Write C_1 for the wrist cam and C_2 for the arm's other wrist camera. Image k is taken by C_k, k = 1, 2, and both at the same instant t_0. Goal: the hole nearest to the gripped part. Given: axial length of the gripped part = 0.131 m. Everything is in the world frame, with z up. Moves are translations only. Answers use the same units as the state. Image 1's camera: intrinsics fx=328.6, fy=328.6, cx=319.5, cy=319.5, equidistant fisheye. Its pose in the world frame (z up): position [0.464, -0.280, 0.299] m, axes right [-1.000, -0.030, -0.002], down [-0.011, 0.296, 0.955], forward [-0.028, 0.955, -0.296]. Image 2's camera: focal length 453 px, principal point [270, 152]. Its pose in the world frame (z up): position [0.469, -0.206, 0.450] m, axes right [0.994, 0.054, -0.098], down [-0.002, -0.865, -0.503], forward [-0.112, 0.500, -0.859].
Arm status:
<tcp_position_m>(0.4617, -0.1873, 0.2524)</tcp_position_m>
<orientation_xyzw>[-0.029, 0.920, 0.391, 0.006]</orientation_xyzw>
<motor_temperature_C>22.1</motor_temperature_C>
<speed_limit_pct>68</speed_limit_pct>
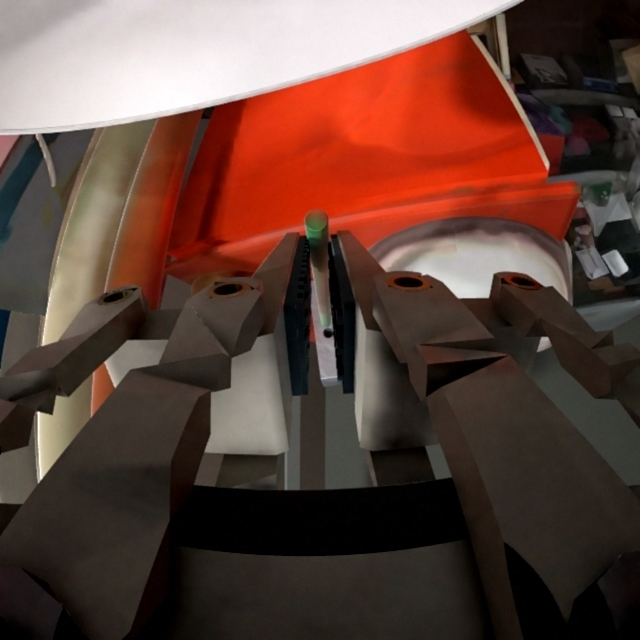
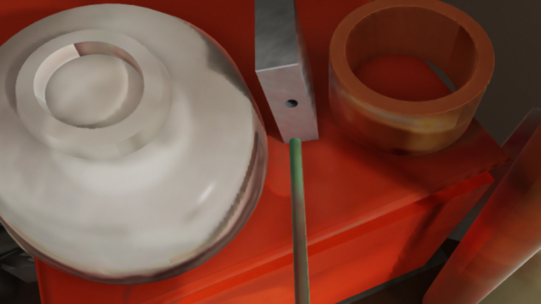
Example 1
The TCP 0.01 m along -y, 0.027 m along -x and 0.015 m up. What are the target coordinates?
(0.4347, -0.1973, 0.2674)
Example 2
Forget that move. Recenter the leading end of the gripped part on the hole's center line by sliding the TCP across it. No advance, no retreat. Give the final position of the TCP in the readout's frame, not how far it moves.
(0.4607, -0.1874, 0.2528)
